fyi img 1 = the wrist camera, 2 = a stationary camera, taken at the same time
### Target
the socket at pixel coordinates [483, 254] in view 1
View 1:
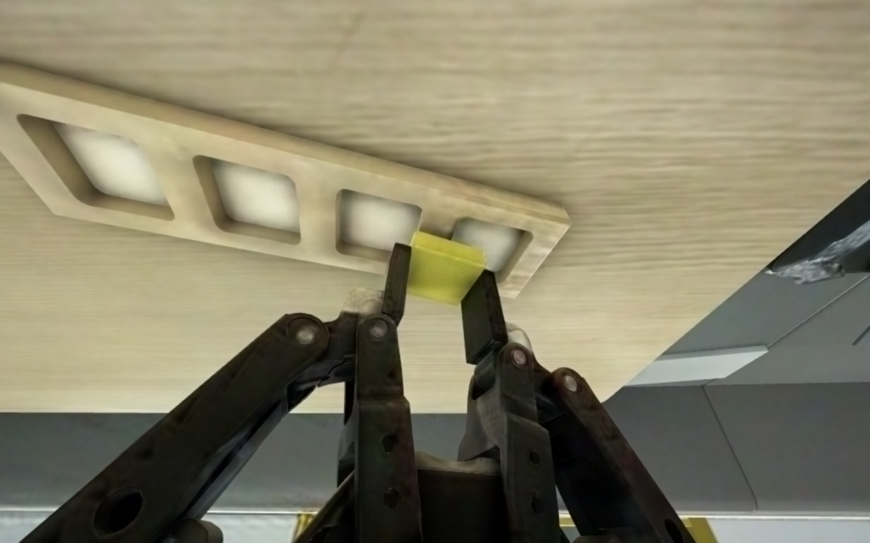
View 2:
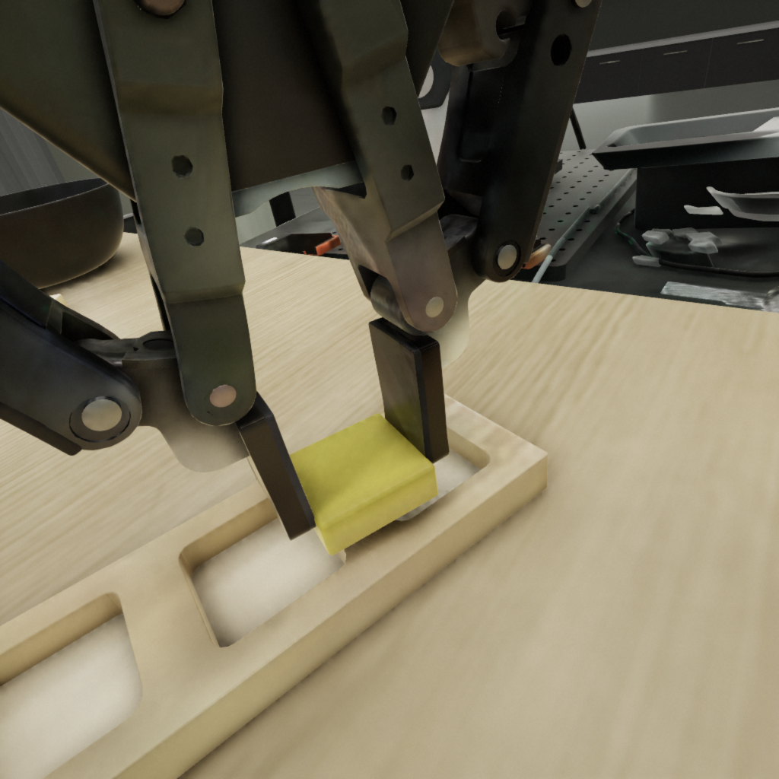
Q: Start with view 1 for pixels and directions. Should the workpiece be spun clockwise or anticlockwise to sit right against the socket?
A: anticlockwise

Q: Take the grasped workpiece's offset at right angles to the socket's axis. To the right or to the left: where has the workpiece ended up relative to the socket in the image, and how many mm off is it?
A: To the left, 21.5 mm

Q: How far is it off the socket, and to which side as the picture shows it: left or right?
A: 21.5 mm to the left
